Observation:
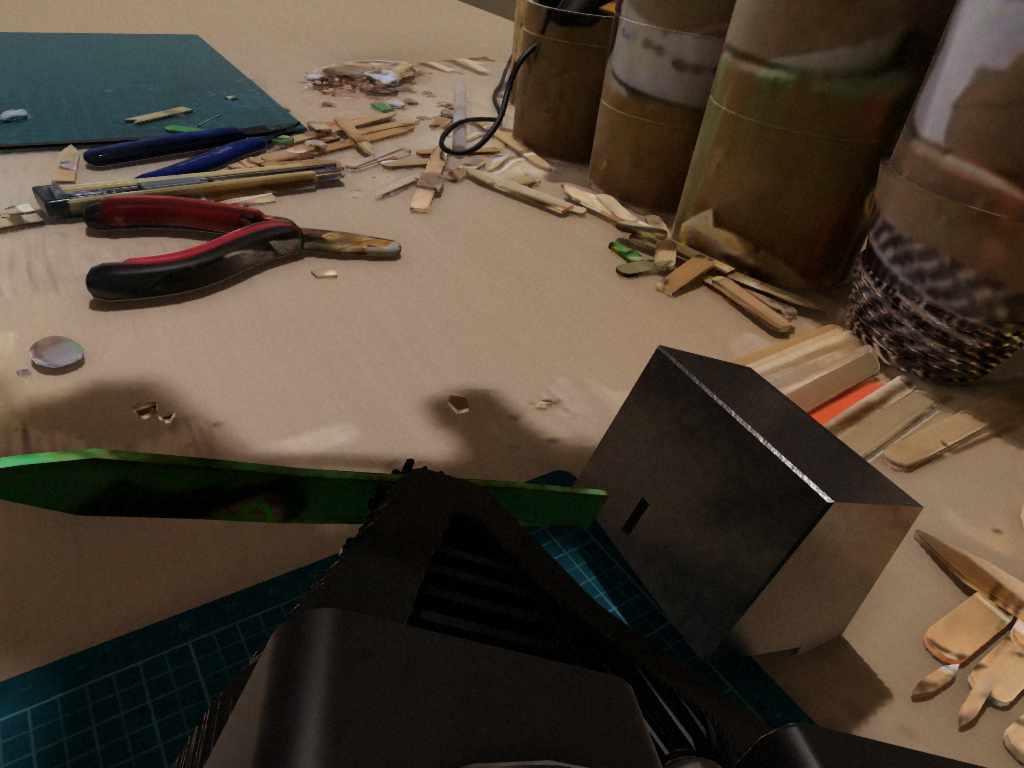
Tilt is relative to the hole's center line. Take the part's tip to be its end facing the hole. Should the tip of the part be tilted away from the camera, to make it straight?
No
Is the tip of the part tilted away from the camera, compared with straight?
Yes
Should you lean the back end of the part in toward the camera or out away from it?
away
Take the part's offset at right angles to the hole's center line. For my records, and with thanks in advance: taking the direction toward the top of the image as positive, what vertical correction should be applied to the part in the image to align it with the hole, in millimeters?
-1.6 mm
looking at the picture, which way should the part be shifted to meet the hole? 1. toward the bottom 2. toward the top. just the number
1
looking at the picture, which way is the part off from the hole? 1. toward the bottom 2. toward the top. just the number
2
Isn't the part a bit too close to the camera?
Yes
